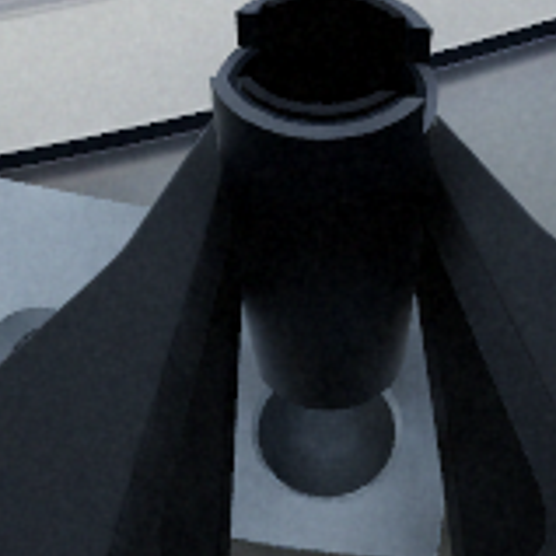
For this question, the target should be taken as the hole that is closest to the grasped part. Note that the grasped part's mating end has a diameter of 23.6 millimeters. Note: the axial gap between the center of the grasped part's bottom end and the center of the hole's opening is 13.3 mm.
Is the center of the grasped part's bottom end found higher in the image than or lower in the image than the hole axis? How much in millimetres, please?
13 mm higher
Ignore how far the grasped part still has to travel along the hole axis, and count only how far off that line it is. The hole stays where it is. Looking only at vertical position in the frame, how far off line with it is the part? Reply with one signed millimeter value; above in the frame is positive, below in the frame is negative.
+13 mm
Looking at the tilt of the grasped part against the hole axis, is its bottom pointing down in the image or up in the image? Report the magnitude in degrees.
20.0° down
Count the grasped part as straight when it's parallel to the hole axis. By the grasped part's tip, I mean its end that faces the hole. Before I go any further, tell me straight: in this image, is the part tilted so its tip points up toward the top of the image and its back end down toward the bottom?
No
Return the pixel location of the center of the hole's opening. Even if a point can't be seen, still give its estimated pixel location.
[326, 428]
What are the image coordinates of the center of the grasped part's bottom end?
[329, 344]
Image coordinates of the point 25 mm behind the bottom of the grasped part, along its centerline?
[327, 255]
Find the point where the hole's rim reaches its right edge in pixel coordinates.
[402, 426]
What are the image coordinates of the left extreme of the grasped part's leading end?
[251, 344]
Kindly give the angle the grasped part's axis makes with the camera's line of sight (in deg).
28.5
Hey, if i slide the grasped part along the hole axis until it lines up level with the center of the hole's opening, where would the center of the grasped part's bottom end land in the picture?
[328, 356]
